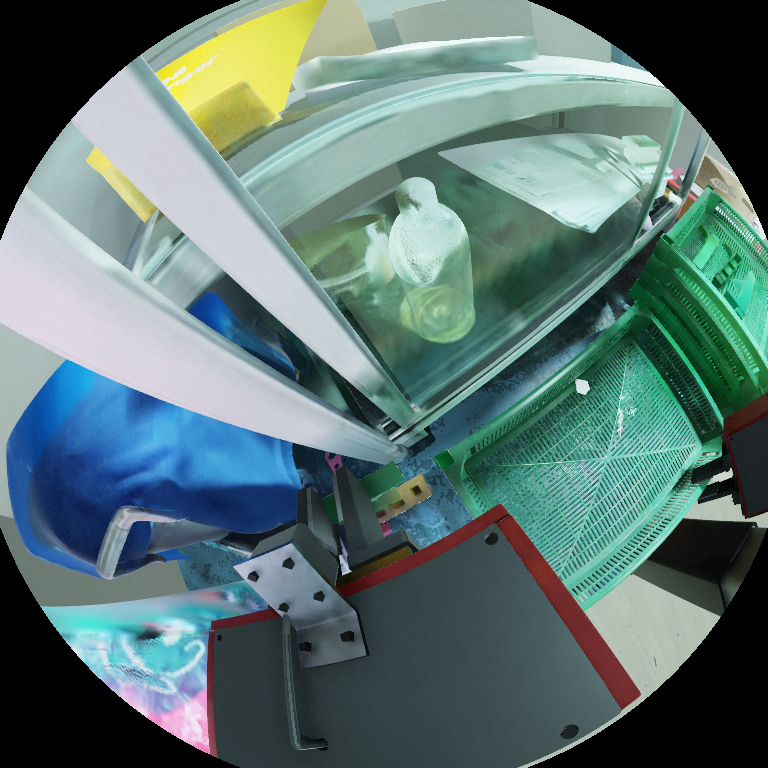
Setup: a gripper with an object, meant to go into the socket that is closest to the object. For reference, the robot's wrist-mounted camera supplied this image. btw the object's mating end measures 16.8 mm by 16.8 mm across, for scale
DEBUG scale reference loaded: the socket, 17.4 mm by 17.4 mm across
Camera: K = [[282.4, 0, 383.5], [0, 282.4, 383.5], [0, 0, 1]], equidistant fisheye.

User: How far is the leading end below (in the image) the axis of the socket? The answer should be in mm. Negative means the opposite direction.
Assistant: -9.2
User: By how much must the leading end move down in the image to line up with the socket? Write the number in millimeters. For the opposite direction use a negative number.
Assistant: +9.2
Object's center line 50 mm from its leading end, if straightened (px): (381,497)
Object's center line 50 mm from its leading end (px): (385,497)
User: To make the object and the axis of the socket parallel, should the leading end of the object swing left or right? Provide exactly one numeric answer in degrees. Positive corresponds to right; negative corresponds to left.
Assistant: +5
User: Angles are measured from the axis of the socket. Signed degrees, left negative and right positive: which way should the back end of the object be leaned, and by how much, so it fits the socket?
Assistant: -5°
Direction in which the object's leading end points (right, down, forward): [0.20, 0.34, 0.92]
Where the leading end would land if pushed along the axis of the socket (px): (397,494)
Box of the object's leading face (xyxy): [384, 486, 402, 504]
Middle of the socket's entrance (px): (396,501)
